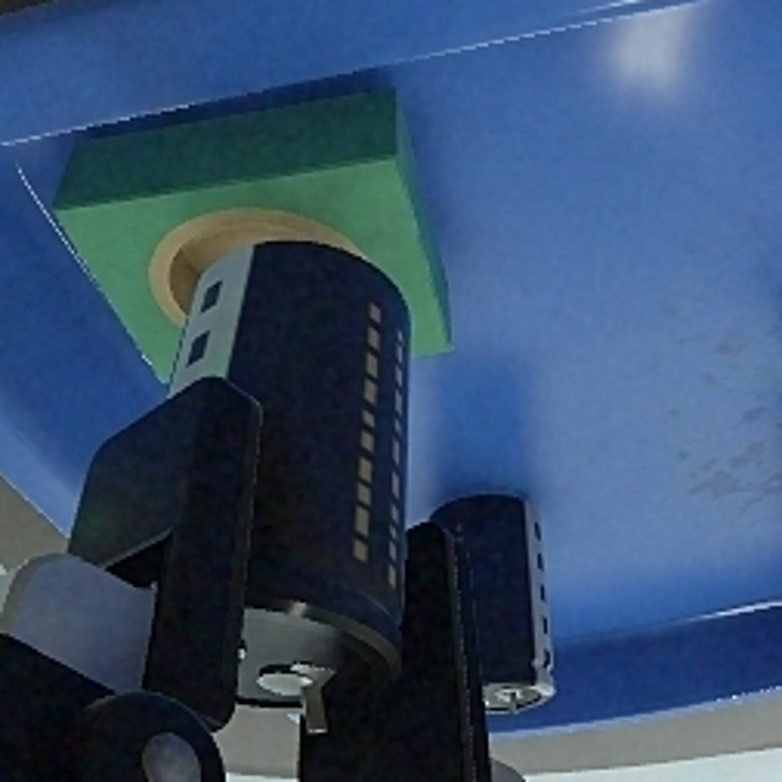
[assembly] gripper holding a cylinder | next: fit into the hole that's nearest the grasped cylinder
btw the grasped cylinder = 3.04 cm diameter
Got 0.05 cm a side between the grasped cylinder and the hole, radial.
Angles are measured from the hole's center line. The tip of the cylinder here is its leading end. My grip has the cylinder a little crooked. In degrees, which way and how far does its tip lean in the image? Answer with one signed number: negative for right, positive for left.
-3°
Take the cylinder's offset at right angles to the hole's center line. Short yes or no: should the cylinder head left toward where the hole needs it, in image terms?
Yes
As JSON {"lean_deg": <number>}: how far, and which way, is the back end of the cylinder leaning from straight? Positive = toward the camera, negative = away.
{"lean_deg": 6}
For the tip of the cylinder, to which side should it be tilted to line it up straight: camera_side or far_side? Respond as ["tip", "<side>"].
["tip", "camera_side"]
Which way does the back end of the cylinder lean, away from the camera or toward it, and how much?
Toward the camera, 6 degrees.
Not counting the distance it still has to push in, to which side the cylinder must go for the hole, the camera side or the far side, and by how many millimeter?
To the far side, 16.4 mm.
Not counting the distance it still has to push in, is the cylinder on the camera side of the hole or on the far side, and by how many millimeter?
On the camera side, 16.4 mm.
